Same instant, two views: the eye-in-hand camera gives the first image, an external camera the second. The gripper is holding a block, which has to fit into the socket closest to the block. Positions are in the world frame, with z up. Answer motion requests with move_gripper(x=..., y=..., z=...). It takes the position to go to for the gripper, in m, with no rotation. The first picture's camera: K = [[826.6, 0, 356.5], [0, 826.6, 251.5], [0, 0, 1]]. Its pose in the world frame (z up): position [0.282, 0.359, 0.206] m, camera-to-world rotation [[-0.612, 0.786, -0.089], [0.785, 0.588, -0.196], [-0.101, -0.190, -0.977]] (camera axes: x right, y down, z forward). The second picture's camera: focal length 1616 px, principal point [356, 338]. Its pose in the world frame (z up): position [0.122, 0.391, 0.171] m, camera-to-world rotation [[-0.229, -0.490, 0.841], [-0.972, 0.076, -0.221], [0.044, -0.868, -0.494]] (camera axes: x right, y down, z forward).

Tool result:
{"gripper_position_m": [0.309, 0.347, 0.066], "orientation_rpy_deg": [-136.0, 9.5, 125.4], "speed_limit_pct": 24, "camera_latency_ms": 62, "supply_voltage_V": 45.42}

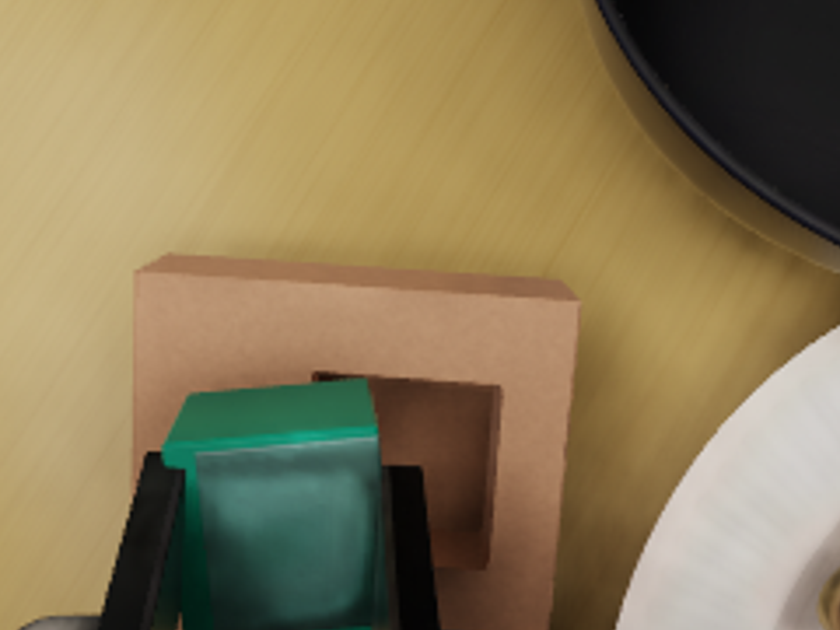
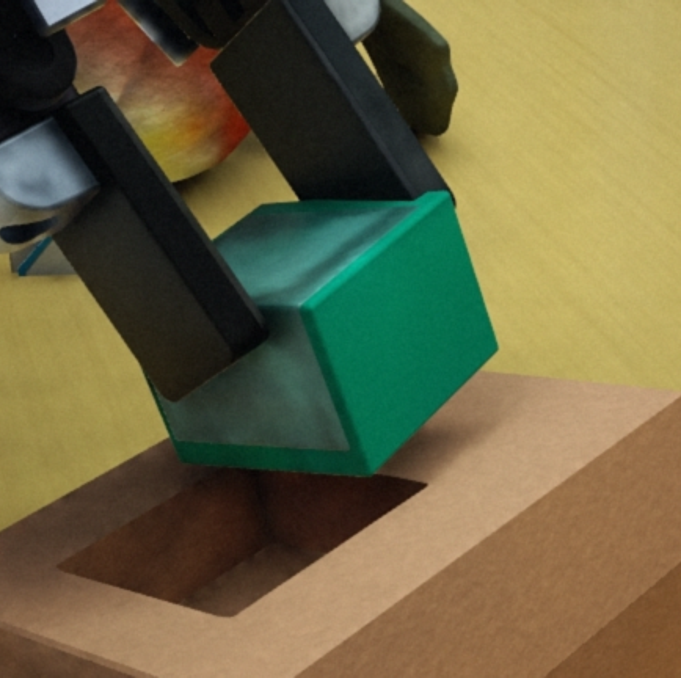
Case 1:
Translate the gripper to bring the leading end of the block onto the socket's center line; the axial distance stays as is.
move_gripper(x=0.298, y=0.365, z=0.064)
